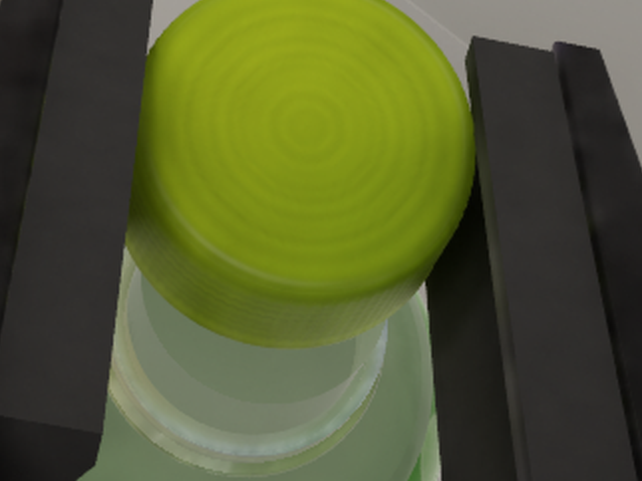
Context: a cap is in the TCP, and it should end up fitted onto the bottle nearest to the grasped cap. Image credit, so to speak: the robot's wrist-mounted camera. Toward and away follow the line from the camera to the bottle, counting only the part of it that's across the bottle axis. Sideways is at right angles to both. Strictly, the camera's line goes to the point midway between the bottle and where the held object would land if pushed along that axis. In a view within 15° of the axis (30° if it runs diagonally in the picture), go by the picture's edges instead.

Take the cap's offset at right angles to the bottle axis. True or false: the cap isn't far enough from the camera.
True
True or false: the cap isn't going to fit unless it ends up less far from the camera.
False
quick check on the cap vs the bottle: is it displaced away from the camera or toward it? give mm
toward the camera, 3.1 mm
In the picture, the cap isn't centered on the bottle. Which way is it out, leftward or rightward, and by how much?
Leftward, 3.0 mm
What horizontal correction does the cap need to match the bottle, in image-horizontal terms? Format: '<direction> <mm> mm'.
right 3.0 mm
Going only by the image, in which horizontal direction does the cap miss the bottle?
Leftward
